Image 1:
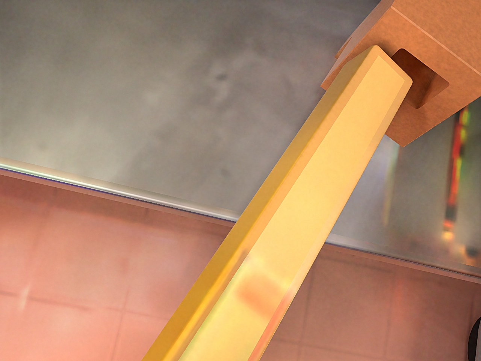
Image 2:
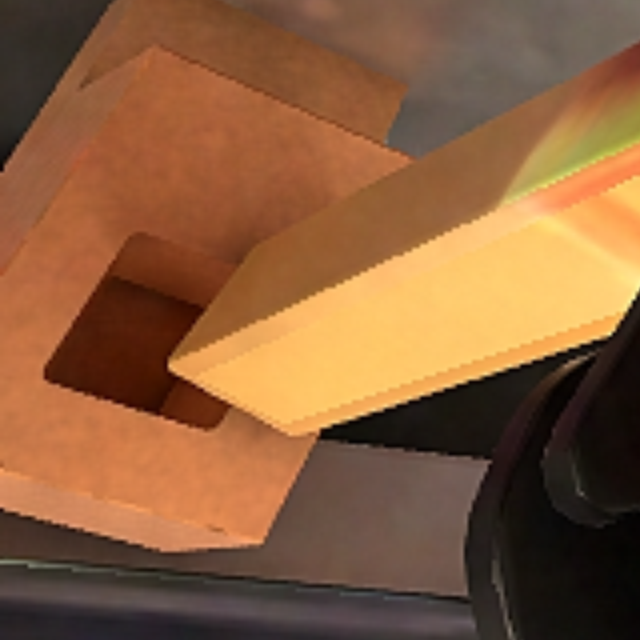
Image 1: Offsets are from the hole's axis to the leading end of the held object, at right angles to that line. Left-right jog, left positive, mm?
-14.0 mm
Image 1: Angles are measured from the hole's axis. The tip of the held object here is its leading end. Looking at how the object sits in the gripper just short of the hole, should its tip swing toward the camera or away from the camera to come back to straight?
Its tip should swing 5° away from the camera.
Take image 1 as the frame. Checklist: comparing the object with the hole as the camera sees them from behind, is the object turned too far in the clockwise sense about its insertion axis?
Yes
